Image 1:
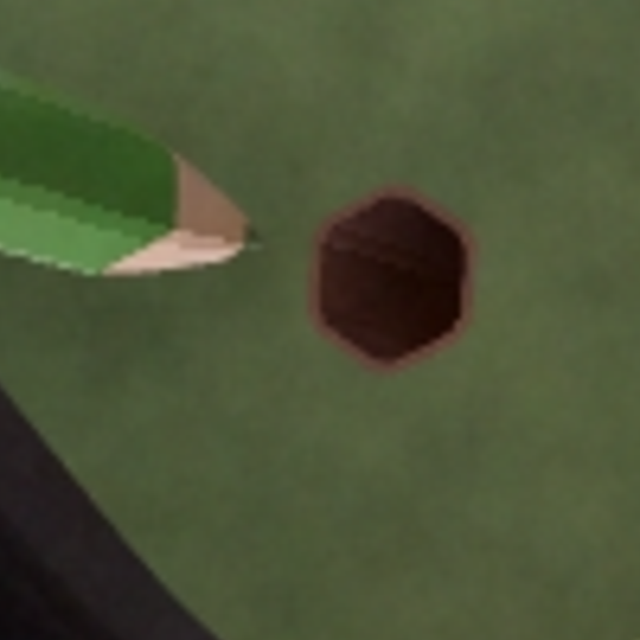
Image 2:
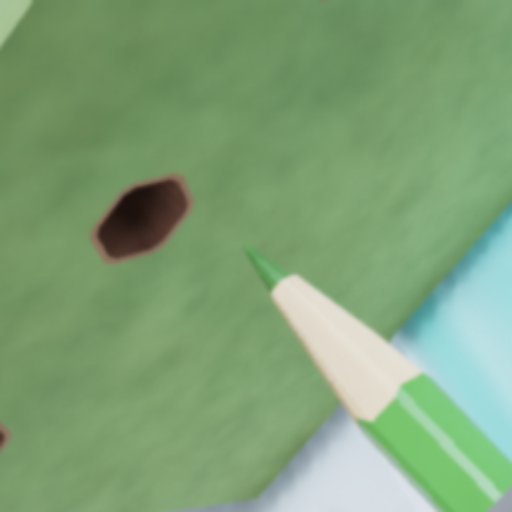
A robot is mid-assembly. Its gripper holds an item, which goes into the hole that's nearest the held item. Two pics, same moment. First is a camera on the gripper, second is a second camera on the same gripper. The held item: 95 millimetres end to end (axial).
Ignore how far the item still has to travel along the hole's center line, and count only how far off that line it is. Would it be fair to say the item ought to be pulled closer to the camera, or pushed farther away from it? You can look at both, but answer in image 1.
pulled

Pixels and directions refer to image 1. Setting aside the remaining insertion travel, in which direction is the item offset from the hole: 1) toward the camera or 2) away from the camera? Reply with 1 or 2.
2
